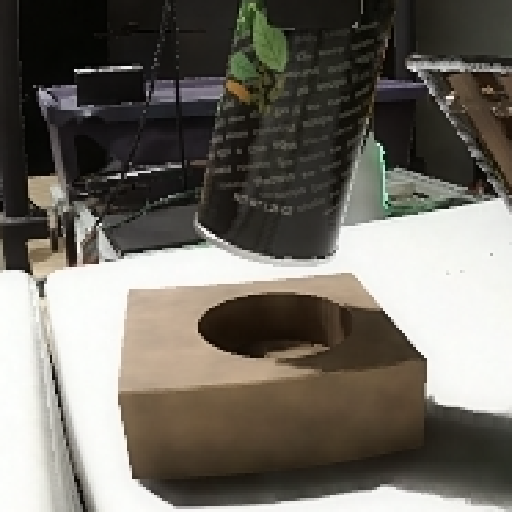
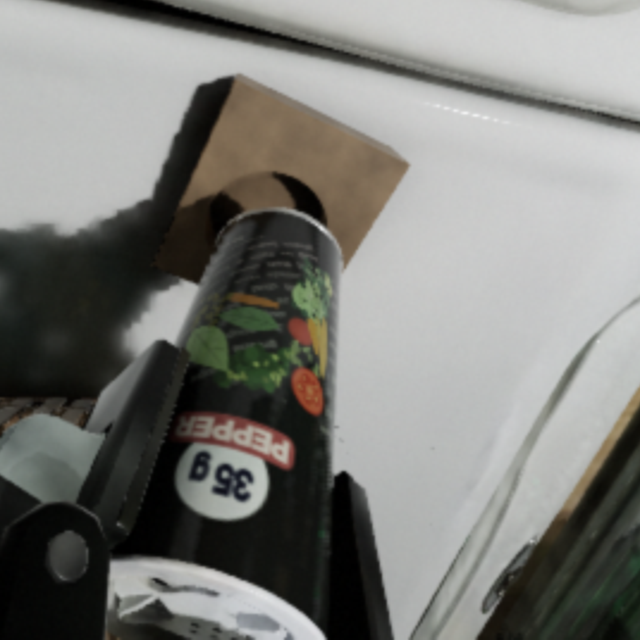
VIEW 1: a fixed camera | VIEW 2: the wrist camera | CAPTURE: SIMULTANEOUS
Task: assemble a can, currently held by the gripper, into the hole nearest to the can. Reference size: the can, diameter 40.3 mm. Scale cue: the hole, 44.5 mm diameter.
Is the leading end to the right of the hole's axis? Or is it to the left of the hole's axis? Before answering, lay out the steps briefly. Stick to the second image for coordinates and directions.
Leading end at (277, 260), hole at (266, 230)
Gap along the axis ≈ 24.6 mm
Pushed straight in, it lands at (275, 229)
Its miss has a component of 9.4 px to the right
Scale that way ≈ 2.75 px/mm
Offset = 9.4 / 2.75 = 3.4 mm
So: right
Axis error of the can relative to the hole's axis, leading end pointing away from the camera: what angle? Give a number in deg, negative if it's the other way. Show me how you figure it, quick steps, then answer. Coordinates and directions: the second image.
Leading end at (277, 260)
50 mm back along its center line: (247, 394)
If it were straight, that would be at (284, 368)
The difference has a component of 30.3 px further from the camera
At about 3.61 px/mm, that's 30.3 / 3.61 = 8.4 mm
Its rear end leans asin(8.4 / 50) = 10° that way, so its leading end points nearer to the camera
So: -10
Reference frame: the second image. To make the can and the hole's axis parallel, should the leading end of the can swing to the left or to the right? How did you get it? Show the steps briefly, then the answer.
Leading end at (277, 260)
50 mm back along its center line: (247, 394)
If it were straight, that would be at (284, 368)
The difference has a component of 38.9 px to the left
At about 4.54 px/mm, that's 38.9 / 4.54 = 8.6 mm
Its rear end leans asin(8.6 / 50) = 10° that way, so its leading end points to the right
So: left
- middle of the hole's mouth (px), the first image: (275, 322)
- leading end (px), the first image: (265, 237)
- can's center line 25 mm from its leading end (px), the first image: (284, 151)
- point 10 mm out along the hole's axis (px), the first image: (274, 289)
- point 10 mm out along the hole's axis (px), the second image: (266, 241)
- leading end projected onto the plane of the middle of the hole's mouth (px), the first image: (268, 318)
